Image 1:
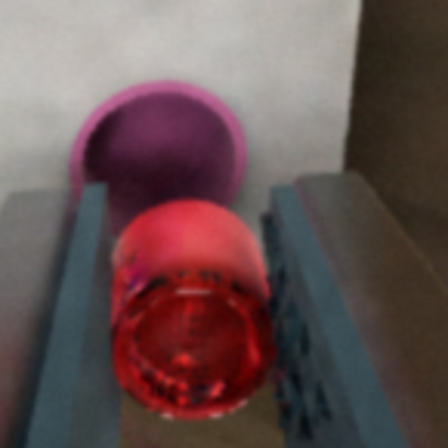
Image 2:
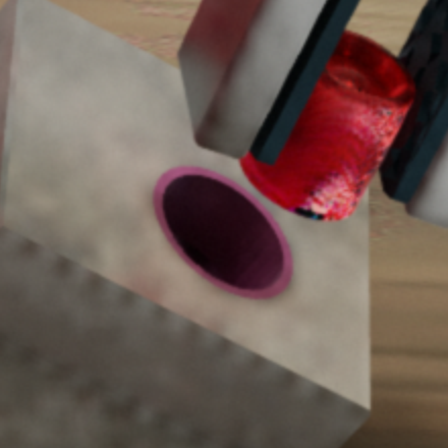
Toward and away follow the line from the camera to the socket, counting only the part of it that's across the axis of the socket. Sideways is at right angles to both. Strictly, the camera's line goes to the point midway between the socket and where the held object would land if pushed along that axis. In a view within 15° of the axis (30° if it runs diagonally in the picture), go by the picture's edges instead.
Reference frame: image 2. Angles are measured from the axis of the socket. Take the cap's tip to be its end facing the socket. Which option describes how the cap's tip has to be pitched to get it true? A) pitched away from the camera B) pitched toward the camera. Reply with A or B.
A
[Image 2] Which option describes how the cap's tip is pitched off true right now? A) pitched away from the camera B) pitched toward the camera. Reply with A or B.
B
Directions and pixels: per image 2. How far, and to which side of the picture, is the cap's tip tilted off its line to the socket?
12° to the right
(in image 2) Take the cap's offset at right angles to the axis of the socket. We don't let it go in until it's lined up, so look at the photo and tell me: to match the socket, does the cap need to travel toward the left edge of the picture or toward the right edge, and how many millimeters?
Toward the left edge, 2 mm
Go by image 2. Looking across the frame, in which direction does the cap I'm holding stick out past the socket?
To the right.
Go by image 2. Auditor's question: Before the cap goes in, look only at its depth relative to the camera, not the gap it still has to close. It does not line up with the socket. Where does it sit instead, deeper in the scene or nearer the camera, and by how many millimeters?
Nearer the camera, 4 mm
